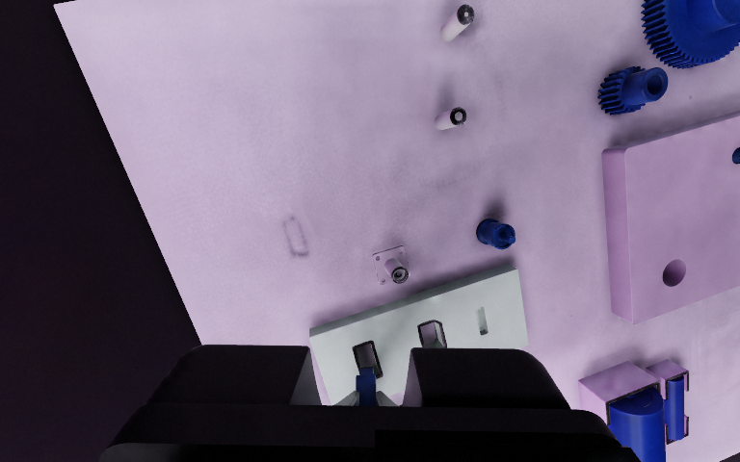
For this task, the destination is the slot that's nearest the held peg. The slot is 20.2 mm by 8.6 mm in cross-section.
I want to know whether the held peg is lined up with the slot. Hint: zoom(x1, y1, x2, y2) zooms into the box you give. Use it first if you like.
zoom(280, 300, 400, 420)
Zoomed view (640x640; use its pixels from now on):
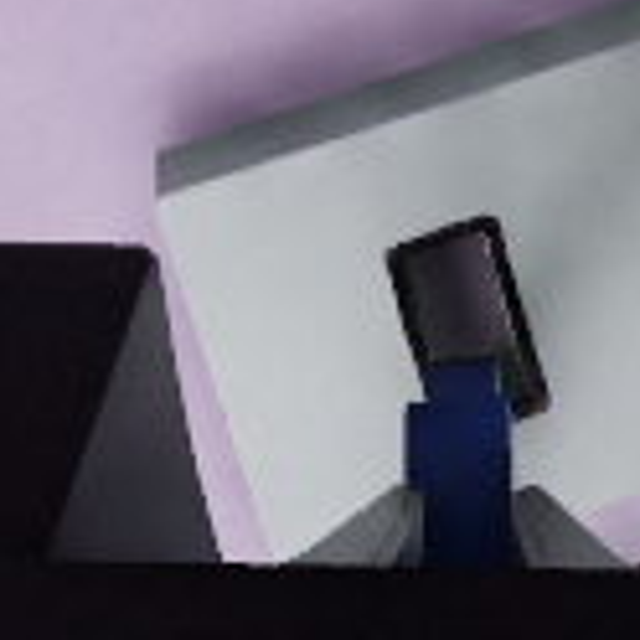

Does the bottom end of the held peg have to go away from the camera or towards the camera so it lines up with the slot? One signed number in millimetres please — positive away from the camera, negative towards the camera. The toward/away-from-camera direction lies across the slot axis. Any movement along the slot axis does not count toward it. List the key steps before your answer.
Leading end at [472, 447], slot at [468, 331]
Gap along the axis ≈ 5.1 mm
Pushed straight in, it lands at [462, 412]
Its miss has a component of 75.2 px away from the camera
Scale that way ≈ 8.82 px/mm
Offset = 75.2 / 8.82 = 8.5 mm
=> -8.5

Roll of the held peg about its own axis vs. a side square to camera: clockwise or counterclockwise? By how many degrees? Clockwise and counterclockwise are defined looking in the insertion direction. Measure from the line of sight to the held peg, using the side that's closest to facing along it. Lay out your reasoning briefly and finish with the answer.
Across its leading end, its midline runs from [438, 450] to [505, 444]
Square to the camera, that would run from [438, 445] to [505, 448]
So it's rolled about 8° counterclockwise
=> counterclockwise, 8 deg

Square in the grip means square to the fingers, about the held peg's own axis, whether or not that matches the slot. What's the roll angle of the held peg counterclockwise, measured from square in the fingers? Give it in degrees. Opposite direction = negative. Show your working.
Across its leading end, its midline runs from [438, 450] to [505, 444]
Square in the fingers, that would run from [438, 446] to [505, 447]
So it's rolled about 7° counterclockwise
=> 7

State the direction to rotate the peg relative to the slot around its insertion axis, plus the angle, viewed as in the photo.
counterclockwise, 9°

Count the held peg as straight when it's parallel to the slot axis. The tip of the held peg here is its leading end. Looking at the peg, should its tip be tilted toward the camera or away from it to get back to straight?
toward

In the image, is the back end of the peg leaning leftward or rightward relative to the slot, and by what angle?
Leftward, 10°

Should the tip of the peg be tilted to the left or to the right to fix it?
The tip should be tilted to the left.

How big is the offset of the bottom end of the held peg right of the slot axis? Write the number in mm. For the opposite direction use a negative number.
-2.7
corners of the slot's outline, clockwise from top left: [399, 258], [484, 229], [534, 402], [451, 431]
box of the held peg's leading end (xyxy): [428, 355, 515, 537]
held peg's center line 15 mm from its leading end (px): [468, 551]
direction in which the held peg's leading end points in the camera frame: [0.02, -0.12, 0.99]
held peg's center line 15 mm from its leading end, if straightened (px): [503, 561]
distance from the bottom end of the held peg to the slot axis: 8.9 mm
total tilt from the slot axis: 13 deg
